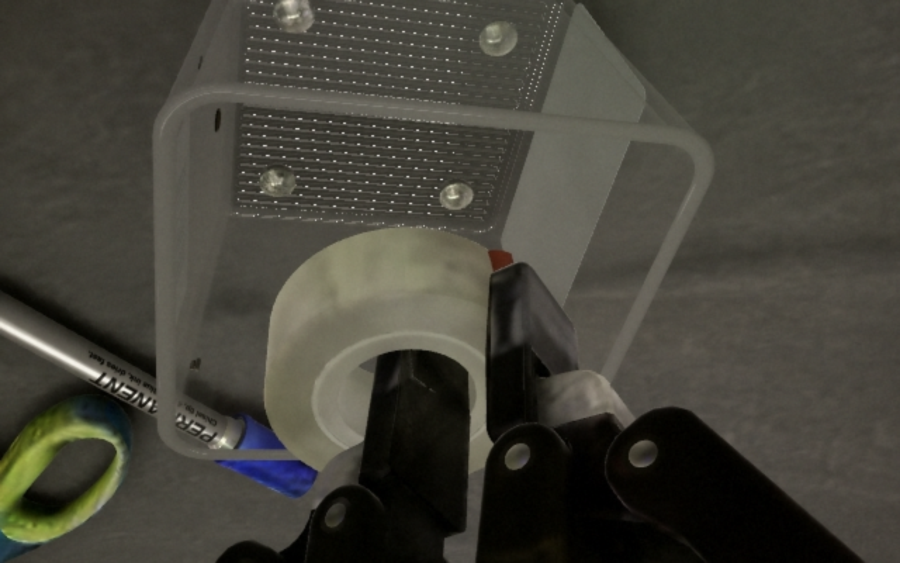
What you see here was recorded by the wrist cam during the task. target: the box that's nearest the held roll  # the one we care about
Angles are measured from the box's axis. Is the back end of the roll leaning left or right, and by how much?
Left, 2°
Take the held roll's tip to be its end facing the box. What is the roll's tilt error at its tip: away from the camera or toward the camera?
The tip is off by 5° away from the camera.
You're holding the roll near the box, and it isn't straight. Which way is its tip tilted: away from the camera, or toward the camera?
away
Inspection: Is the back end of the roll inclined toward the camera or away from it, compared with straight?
The back end is inclined 5° toward the camera.
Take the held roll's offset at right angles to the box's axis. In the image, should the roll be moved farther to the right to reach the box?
Yes
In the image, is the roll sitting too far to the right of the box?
No
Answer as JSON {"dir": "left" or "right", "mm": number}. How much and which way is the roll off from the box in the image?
{"dir": "left", "mm": 1.9}
